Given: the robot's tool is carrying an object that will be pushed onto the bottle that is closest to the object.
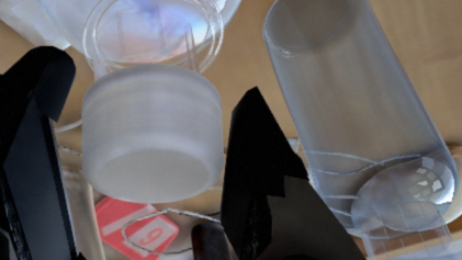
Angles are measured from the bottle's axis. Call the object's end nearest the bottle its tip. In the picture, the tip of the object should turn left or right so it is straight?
left

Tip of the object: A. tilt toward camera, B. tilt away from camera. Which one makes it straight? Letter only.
B
